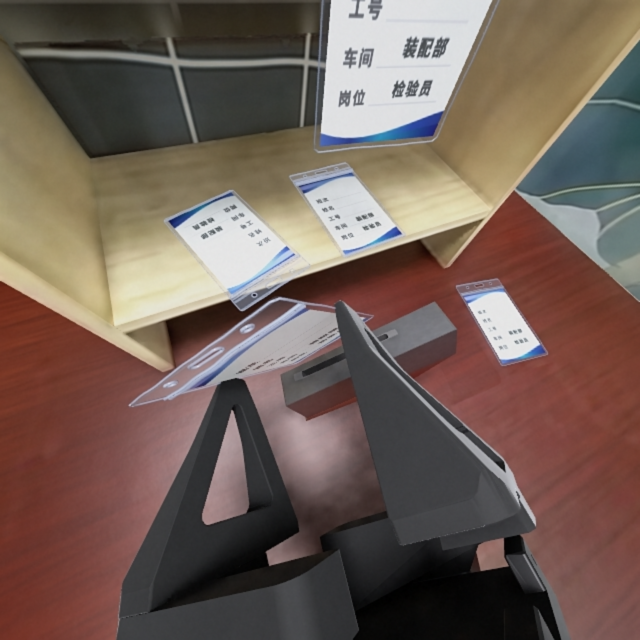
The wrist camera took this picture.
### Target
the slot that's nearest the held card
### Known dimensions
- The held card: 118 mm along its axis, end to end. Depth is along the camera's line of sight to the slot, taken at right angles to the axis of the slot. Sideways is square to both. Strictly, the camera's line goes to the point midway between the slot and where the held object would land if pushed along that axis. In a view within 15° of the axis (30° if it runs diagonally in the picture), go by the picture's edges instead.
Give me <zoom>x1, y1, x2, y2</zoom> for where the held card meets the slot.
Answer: <zoom>120, 90, 470, 440</zoom>
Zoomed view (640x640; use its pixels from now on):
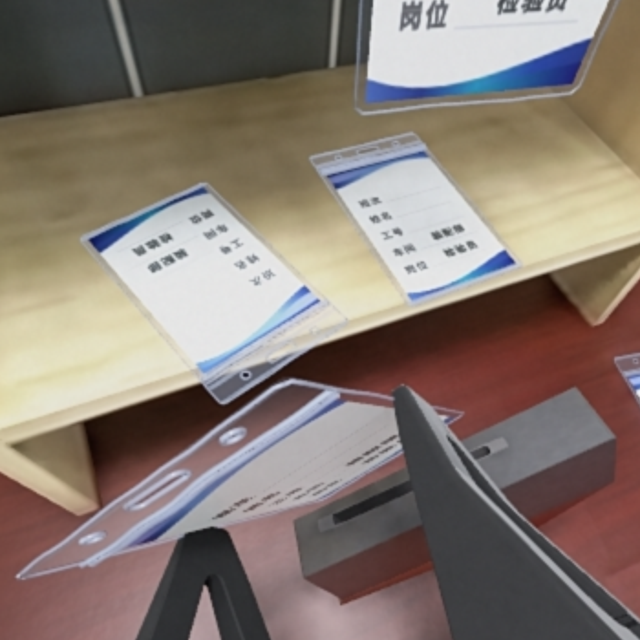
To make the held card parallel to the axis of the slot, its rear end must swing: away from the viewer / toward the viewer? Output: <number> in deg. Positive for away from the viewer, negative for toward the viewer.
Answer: 24
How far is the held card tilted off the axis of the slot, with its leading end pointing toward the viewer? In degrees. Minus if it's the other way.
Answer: -24
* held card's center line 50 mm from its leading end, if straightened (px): (332, 386)
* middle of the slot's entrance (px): (409, 486)
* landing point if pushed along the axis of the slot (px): (410, 487)
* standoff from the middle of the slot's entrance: 26.0 mm
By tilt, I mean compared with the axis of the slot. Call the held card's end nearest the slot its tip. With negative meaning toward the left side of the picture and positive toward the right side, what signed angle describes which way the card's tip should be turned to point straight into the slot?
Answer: -19°
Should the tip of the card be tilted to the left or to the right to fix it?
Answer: The tip should be tilted to the left.
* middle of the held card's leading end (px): (389, 459)
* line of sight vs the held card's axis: 21 degrees
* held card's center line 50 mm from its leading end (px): (327, 468)
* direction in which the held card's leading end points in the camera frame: [0.41, 0.03, 0.91]
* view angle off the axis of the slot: 31 degrees
